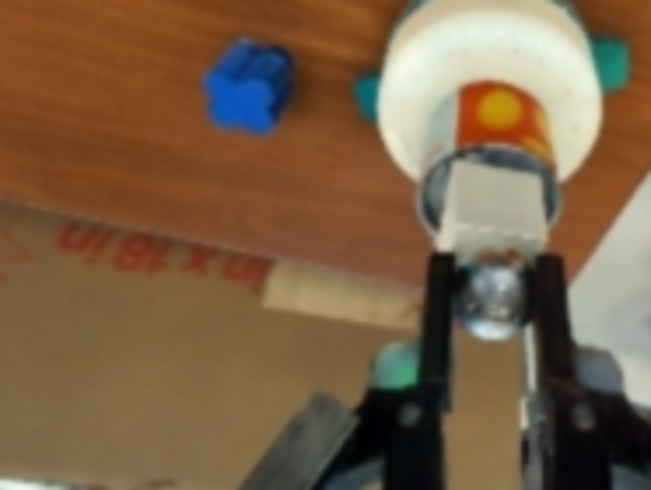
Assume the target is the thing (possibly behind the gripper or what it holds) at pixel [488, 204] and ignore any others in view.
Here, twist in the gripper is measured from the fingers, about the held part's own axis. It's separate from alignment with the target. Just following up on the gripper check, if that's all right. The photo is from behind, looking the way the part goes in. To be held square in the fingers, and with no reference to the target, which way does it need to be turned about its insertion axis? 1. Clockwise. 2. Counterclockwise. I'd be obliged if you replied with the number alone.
2
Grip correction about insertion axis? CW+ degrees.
-9.8°
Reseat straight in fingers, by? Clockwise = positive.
-9.8°
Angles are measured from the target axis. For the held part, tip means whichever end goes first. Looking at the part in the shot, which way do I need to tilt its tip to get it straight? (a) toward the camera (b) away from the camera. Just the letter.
a
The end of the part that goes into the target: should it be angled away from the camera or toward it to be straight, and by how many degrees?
Toward the camera, 20.6°
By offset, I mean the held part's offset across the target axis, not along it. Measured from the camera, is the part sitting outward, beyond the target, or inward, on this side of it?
Inward
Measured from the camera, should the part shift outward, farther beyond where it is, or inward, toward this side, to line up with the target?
Outward
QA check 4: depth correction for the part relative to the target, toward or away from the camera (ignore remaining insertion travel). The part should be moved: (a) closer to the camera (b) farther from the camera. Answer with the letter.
b
